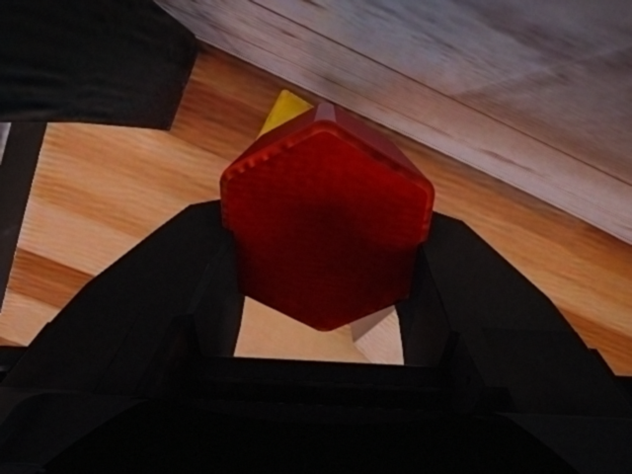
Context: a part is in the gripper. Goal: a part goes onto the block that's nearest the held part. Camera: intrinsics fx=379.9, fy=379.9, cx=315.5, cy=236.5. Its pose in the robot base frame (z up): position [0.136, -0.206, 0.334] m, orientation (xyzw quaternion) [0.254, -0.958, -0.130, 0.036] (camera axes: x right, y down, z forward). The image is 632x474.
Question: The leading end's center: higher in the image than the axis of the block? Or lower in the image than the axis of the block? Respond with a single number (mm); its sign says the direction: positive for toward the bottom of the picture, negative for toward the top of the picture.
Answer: 5.6
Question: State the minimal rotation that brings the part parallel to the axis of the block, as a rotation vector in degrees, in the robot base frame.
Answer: [8, 2, 0]
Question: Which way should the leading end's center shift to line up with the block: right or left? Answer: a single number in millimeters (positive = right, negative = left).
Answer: -6.8
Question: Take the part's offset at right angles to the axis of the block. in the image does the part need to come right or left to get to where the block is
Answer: left
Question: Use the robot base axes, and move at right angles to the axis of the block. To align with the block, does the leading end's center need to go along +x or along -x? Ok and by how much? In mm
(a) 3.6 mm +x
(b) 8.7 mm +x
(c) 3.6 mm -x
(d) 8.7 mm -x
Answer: b
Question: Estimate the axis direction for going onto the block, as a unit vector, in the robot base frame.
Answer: [0.00, 0.00, -1.00]
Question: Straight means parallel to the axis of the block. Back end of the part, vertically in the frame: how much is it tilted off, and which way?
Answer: 8°, down
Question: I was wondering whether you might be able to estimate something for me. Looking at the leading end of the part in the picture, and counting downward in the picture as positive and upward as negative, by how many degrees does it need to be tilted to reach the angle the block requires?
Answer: +8°
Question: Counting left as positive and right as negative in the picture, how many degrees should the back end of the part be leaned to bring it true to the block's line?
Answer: -2°
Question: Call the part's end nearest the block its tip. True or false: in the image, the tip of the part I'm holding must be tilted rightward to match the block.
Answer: False
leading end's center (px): (325, 181)
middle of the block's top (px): (301, 159)
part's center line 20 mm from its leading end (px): (324, 204)
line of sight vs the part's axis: 15°
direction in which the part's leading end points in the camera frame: [0.03, -0.40, 0.92]
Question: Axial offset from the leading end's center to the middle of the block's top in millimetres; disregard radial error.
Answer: Can't tell exactly when looking along the axis: about 1 to 13 mm. A look from the side would help.
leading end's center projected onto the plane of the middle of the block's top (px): (324, 178)
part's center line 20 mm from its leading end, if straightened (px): (327, 192)
